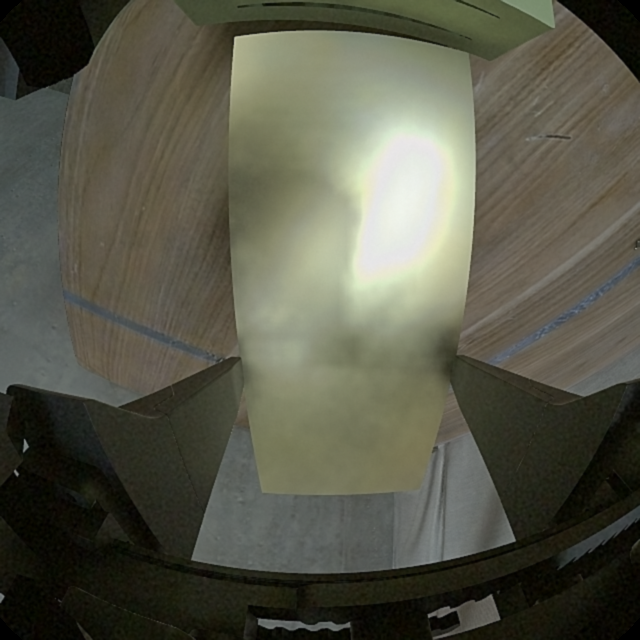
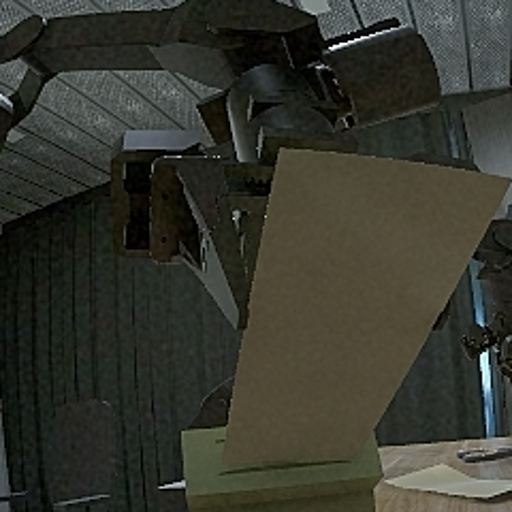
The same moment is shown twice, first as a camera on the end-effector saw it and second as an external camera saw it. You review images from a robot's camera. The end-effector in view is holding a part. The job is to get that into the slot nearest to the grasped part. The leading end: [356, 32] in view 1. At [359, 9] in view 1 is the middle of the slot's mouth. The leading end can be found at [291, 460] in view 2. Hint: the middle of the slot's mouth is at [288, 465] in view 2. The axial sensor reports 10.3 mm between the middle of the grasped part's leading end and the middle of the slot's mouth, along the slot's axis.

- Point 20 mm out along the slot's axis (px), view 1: [354, 54]
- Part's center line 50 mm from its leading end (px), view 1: [358, 165]
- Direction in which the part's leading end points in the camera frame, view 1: [0.00, -0.94, -0.35]
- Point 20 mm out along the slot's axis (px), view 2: [292, 452]
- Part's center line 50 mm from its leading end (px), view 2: [309, 413]
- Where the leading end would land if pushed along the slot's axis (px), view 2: [289, 467]
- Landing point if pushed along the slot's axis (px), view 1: [358, 10]

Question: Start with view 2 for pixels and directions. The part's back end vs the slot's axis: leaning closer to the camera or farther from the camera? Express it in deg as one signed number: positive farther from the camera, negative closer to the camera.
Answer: +7

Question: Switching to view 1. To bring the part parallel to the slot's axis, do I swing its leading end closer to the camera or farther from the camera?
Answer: Closer

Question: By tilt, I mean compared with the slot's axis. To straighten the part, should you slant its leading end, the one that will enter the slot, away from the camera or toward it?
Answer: toward
